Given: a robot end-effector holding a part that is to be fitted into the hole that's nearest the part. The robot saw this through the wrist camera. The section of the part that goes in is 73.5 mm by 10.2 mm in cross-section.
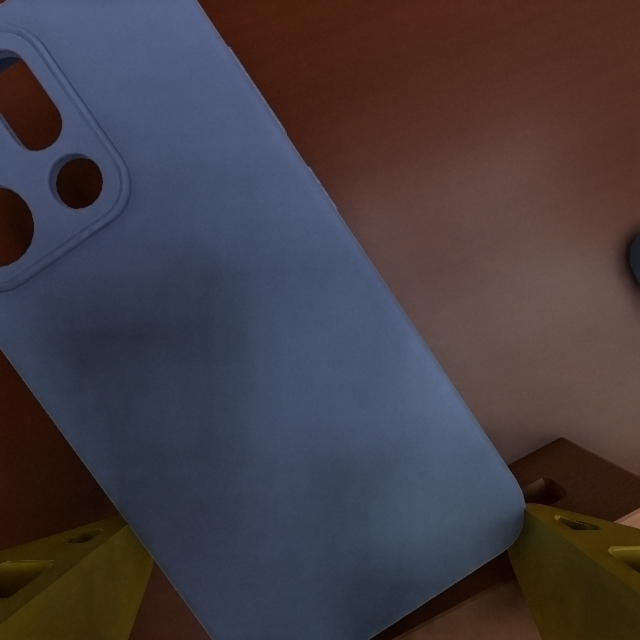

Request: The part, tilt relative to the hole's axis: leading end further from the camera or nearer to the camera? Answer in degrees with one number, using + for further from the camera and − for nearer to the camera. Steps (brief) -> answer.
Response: Leading end at [399, 604]
50 mm back along its center line: [273, 423]
If it were straight, that would be at [293, 409]
The difference has a component of 1.1 px nearer to the camera
At about 1.07 px/mm, that's 1.1 / 1.07 = 1.0 mm
Its rear end leans asin(1.0 / 50) = 1° that way, so its leading end points further from the camera
Answer: 1
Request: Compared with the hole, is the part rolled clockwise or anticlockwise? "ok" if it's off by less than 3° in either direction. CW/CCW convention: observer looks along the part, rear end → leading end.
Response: ok
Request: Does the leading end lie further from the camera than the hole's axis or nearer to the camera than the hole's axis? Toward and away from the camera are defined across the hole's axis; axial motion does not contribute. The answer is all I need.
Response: nearer
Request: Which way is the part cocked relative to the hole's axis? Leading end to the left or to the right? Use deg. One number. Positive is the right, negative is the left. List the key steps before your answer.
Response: Leading end at [399, 604]
50 mm back along its center line: [273, 423]
If it were straight, that would be at [293, 409]
The difference has a component of 23.8 px to the left
At about 4.59 px/mm, that's 23.8 / 4.59 = 5.2 mm
Its rear end leans asin(5.2 / 50) = 6° that way, so its leading end points to the right
Answer: 6
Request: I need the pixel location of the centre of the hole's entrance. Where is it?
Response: [444, 544]
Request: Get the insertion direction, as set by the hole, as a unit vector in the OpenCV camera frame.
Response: [0.47, 0.88, 0.02]
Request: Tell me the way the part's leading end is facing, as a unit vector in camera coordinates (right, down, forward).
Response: [0.56, 0.83, 0.05]
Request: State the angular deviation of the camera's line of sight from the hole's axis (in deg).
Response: 55°
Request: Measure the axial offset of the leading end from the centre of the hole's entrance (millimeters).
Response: 10.7 mm
